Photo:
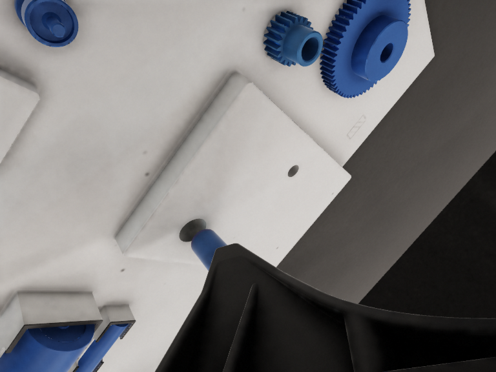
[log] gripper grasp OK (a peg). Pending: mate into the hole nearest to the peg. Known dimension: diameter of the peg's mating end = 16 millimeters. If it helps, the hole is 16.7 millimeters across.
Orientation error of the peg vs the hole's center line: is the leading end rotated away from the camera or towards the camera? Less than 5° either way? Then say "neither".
away
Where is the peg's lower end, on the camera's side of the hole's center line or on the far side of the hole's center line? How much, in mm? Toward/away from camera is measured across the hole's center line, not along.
far side, 5.1 mm
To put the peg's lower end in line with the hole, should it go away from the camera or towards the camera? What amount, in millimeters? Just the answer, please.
towards, 5.1 mm
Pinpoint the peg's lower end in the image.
(204, 241)
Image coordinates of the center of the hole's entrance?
(193, 230)
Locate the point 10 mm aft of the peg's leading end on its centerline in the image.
(211, 250)
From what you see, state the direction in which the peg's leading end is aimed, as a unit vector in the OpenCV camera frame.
[-0.50, -0.32, 0.81]
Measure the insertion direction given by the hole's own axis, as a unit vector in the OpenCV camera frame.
[-0.57, -0.57, 0.59]
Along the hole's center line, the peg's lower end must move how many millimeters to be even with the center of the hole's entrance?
7.0 mm
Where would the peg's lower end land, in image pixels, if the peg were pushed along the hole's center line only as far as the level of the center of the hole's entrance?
(198, 233)
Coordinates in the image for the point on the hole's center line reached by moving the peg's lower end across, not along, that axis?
(199, 238)
